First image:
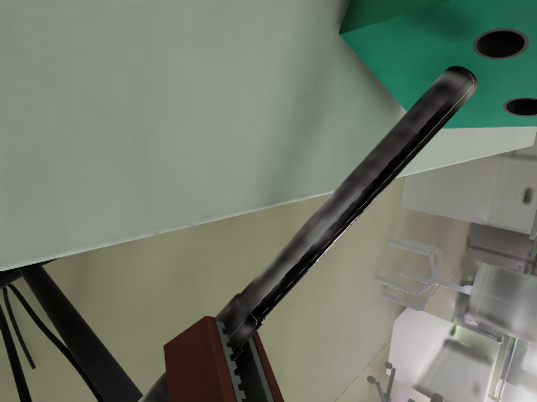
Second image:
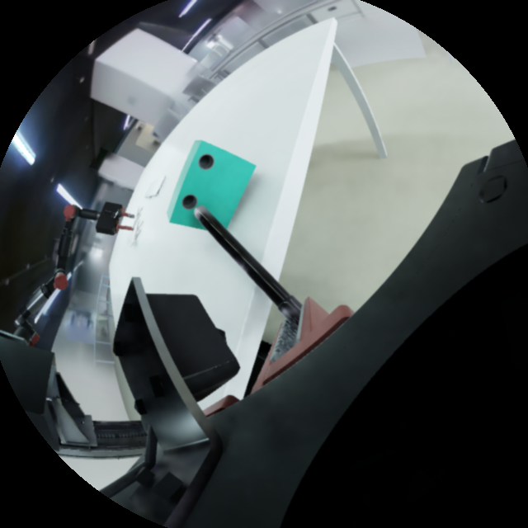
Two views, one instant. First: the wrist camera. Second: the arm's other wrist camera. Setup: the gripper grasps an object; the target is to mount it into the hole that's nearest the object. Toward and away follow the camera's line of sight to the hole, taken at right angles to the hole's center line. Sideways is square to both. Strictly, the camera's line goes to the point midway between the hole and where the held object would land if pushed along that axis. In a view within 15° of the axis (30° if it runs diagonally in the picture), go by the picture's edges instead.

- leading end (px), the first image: [464, 76]
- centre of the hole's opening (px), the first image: [499, 44]
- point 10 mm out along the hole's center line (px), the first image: [490, 75]
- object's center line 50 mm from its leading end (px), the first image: [349, 200]
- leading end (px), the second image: [198, 210]
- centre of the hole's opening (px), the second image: [189, 202]
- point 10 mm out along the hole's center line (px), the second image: [192, 205]
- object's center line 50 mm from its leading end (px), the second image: [236, 251]
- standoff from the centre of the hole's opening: 11 mm
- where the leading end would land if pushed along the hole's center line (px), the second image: [195, 206]
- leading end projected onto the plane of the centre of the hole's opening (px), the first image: [474, 45]

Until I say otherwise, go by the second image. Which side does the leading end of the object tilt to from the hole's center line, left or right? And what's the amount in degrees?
left, 13°

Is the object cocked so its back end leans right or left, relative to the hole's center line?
right

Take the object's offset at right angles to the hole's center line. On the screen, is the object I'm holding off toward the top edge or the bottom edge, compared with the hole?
bottom

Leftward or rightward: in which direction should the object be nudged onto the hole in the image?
Leftward

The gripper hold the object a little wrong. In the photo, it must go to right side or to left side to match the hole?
Left side

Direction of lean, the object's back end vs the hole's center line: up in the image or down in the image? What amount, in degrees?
down, 20°

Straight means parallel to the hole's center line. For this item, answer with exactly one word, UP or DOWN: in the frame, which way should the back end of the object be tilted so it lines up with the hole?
UP
